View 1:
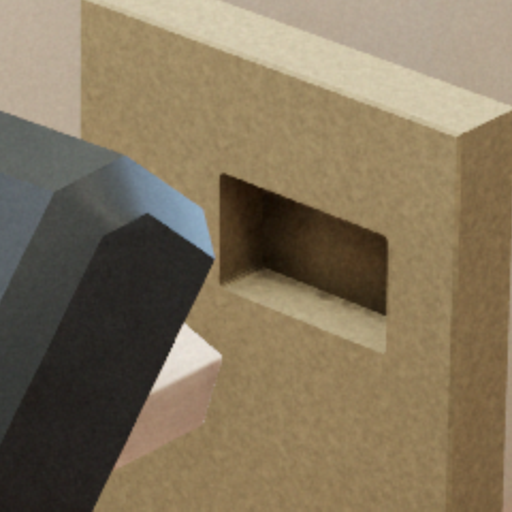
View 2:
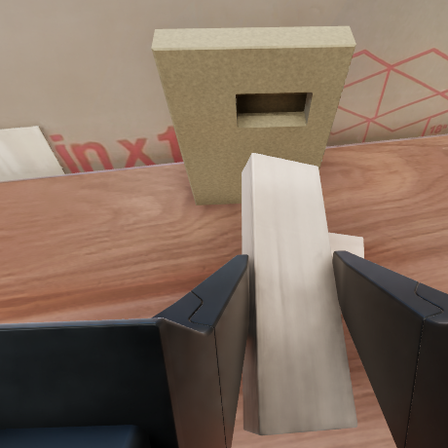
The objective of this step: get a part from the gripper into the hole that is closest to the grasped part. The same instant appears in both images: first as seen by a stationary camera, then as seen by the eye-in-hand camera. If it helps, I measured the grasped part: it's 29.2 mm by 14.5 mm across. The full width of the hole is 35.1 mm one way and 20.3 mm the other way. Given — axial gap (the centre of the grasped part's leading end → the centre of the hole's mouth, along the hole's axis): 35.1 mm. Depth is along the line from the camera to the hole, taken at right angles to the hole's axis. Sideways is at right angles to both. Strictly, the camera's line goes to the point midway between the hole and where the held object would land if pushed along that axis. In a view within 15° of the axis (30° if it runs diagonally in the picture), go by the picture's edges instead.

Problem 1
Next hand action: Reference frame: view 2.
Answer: Turn the part 18.7° counterclockwise, as seen from its tail end. Then guide it straight in.
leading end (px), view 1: (149, 334)
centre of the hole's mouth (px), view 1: (302, 262)
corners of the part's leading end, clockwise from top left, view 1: (94, 244), (226, 355), (204, 425), (74, 314)
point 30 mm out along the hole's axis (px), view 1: (173, 324)
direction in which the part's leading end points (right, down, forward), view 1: [0.70, -0.29, 0.65]
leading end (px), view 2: (279, 169)
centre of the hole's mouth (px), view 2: (273, 111)
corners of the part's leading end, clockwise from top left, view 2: (251, 151), (319, 165), (303, 184), (240, 173)
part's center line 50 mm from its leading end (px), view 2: (288, 288)
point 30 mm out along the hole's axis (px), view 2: (278, 159)
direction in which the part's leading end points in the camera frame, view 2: [-0.03, -0.87, 0.49]
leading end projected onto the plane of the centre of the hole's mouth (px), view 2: (272, 110)
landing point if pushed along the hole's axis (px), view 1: (301, 261)
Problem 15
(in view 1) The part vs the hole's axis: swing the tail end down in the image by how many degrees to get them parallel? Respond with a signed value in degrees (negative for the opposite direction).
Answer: -0.4
